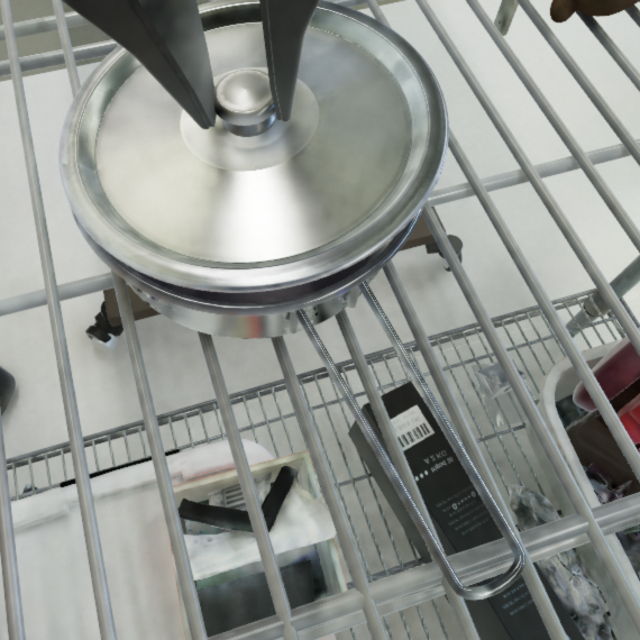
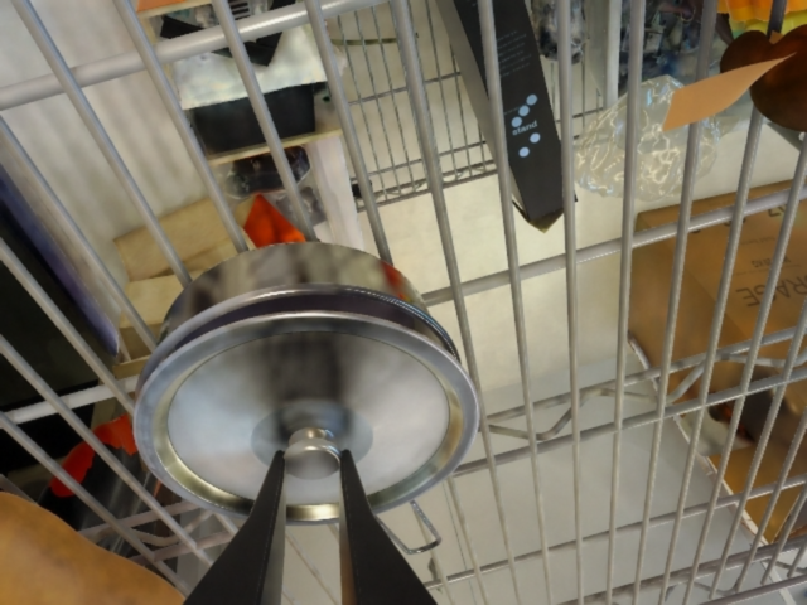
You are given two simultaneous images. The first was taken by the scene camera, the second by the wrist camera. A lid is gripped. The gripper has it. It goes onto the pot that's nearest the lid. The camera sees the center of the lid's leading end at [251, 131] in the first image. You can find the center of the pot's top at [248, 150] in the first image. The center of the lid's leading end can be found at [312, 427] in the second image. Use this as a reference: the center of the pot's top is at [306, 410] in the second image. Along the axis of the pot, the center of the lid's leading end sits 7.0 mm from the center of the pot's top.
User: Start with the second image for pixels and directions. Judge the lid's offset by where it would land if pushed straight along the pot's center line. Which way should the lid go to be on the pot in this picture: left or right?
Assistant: left

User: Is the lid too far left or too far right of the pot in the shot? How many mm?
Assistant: Right, 1.1 mm

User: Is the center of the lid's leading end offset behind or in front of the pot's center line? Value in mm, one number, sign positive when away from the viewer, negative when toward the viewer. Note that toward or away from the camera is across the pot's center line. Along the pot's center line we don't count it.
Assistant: -0.3

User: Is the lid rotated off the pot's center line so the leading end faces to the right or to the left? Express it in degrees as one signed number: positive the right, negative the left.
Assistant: +4.9

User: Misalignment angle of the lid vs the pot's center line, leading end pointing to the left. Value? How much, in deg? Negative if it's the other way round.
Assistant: -4.9

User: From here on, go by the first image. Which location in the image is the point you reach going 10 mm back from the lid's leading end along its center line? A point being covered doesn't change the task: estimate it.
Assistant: [246, 101]

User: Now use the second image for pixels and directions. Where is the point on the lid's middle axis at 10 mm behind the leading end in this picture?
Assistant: [312, 456]

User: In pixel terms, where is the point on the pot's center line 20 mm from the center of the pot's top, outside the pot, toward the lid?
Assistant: [313, 465]

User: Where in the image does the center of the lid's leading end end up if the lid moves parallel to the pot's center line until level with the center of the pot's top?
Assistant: [310, 409]

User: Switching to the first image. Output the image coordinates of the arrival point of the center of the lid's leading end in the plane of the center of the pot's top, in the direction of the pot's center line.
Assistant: [252, 149]

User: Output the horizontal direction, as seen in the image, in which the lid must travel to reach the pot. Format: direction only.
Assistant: left

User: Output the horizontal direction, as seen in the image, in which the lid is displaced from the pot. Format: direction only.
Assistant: right

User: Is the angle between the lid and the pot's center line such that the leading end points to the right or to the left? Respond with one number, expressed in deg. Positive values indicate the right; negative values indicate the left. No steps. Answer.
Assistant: +4.9

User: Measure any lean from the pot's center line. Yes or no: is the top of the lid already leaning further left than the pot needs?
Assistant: yes

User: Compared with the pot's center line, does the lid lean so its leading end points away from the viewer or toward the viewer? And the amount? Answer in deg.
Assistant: 0.4 degrees toward
